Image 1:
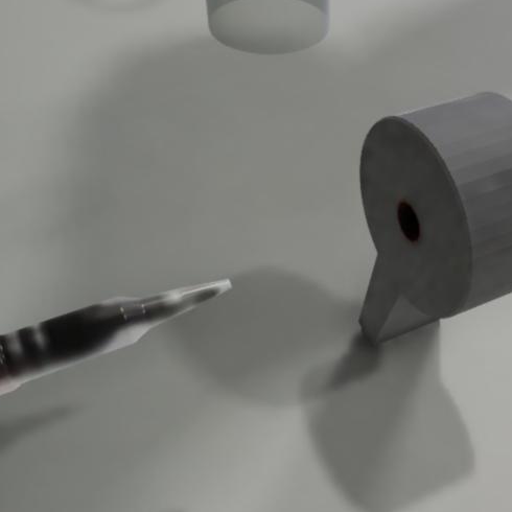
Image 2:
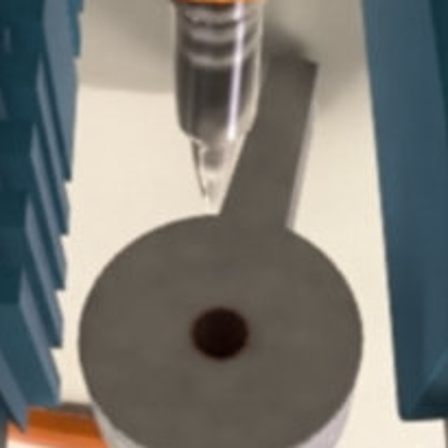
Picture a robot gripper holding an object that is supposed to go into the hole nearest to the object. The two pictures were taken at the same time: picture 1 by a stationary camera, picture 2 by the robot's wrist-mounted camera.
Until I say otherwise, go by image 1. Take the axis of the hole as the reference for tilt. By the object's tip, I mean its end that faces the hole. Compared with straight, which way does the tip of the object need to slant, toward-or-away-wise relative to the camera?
Away from the camera

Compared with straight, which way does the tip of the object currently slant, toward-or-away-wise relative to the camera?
Toward the camera

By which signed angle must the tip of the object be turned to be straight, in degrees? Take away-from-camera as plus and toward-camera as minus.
+3°
